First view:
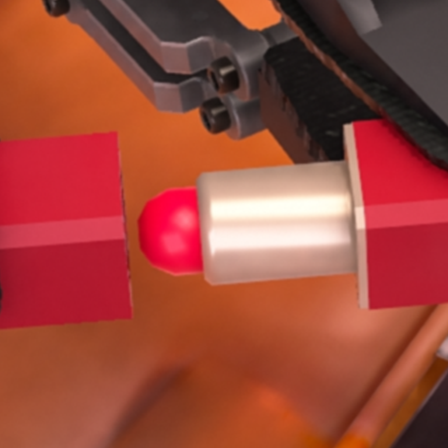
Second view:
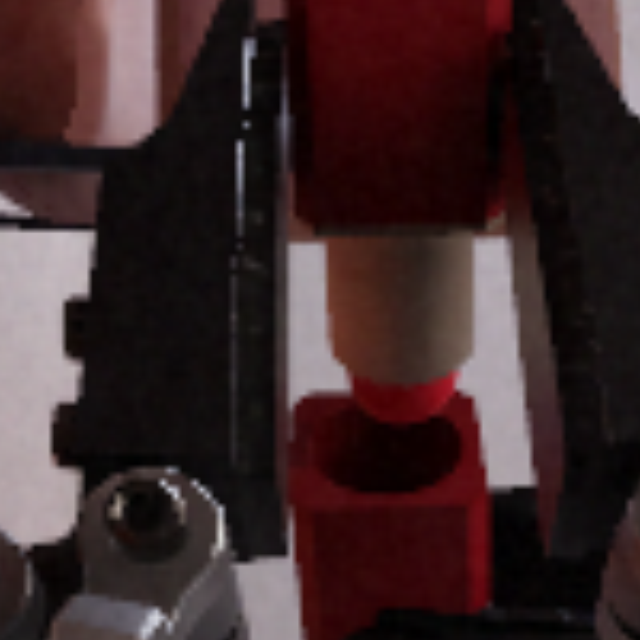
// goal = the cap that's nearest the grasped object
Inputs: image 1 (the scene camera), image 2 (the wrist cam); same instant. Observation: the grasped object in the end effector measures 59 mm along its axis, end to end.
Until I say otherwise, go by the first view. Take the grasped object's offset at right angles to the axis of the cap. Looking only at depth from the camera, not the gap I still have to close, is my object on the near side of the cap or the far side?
It's on the near side.
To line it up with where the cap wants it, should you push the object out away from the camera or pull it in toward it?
Push out
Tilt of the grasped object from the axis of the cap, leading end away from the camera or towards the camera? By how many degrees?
Away, 0.1 deg
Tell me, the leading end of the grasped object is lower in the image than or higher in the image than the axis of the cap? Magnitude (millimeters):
Lower, 1.6 mm
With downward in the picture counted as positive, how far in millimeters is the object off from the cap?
+1.6 mm
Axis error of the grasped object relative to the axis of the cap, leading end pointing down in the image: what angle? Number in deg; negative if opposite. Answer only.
0.2
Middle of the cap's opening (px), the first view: (125, 224)
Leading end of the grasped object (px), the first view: (138, 234)
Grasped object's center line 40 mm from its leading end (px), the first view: (427, 209)
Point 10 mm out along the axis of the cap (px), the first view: (196, 218)
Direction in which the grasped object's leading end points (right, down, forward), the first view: [-1.00, 0.09, -0.02]
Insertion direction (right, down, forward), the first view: [-1.00, 0.08, -0.02]
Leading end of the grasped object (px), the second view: (403, 409)
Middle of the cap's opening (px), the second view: (386, 446)
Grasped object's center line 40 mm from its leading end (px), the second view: (396, 93)
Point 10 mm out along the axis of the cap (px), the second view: (383, 375)
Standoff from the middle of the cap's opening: 1.9 mm
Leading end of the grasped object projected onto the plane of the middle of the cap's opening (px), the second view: (404, 422)
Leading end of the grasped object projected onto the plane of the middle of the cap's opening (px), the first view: (125, 236)
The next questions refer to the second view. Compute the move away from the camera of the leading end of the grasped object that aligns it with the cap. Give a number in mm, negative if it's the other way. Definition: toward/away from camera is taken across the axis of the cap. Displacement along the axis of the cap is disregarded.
-4.3
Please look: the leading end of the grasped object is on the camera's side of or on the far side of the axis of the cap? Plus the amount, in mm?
Far side, 4.3 mm
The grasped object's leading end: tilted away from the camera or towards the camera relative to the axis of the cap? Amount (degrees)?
Away, 0.1 deg
